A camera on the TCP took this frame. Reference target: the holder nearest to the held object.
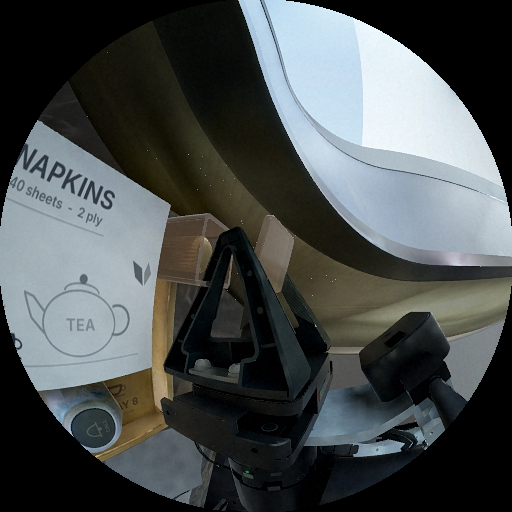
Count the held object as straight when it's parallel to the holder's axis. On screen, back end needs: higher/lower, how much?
Higher, 7.6°

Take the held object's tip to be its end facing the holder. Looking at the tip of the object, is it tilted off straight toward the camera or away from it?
Away

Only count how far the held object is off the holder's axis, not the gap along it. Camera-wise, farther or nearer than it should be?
Farther
